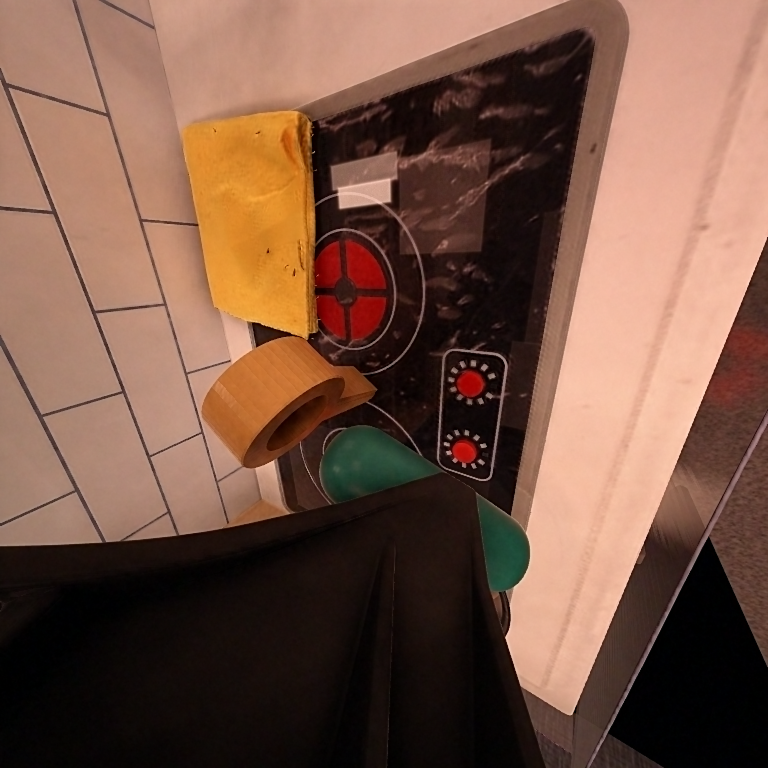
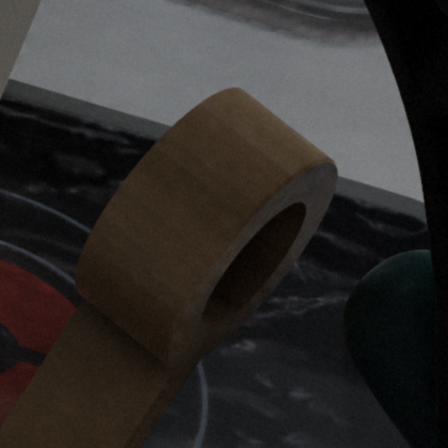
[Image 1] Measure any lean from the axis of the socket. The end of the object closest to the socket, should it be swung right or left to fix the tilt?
It should be swung right.

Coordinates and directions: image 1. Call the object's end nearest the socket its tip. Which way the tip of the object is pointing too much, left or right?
It points too much to the left.

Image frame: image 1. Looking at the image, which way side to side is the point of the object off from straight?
Left

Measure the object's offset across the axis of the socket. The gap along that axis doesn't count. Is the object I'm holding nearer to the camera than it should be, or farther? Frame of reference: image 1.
It's nearer than it should be.

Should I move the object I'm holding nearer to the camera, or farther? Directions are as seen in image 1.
I should move it farther.

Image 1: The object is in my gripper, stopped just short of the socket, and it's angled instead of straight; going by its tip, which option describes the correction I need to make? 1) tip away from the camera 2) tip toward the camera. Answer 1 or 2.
1

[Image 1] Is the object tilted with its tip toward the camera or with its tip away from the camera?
It's tilted 11° with its tip toward the camera.
